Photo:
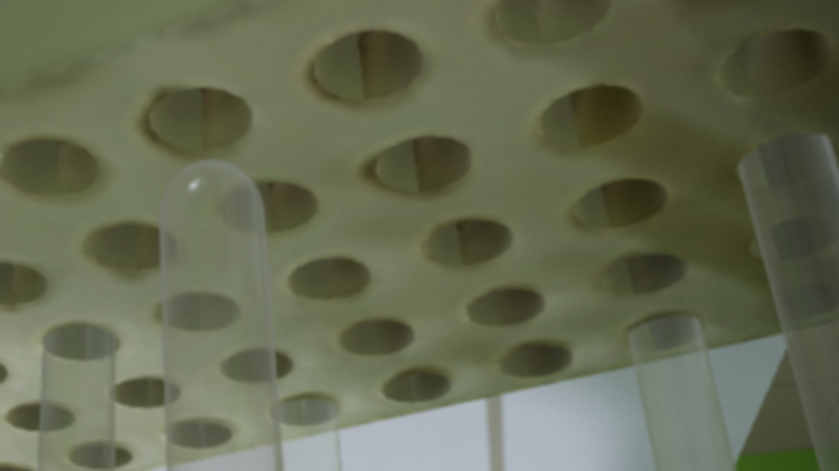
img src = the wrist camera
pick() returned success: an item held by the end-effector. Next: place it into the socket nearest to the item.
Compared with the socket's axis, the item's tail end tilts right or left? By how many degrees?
1.2 degrees right
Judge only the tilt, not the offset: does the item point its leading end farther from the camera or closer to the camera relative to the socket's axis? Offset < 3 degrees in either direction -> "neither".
neither
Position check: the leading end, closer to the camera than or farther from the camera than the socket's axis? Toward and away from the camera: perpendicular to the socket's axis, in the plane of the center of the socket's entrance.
Closer
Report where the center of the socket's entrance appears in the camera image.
(201, 119)
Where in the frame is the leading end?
(209, 167)
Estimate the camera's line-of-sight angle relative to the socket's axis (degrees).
53.4
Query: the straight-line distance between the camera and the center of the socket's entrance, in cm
15.1 cm
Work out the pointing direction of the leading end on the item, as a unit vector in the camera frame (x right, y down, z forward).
[-0.06, -0.88, 0.46]
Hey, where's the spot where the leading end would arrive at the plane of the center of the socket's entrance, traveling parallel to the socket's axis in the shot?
(207, 94)
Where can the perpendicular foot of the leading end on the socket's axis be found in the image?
(203, 192)
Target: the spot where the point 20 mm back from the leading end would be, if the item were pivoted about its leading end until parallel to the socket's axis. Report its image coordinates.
(213, 328)
